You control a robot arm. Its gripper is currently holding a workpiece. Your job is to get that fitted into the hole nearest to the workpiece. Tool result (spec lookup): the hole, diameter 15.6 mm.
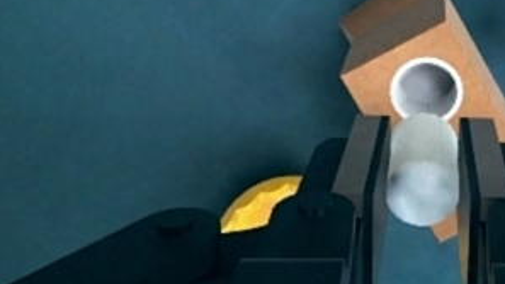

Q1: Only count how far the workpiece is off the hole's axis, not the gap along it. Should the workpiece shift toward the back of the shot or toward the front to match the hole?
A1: Toward the front
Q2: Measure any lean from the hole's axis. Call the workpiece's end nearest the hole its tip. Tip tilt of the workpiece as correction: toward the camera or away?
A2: As correction, the tip should be tilted 6.0° away from the camera.
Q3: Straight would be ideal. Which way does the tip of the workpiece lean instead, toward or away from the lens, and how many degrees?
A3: Toward the lens, 6.0°
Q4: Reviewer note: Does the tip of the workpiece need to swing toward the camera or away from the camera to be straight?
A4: The tip needs to swing 6.0° away from the camera.
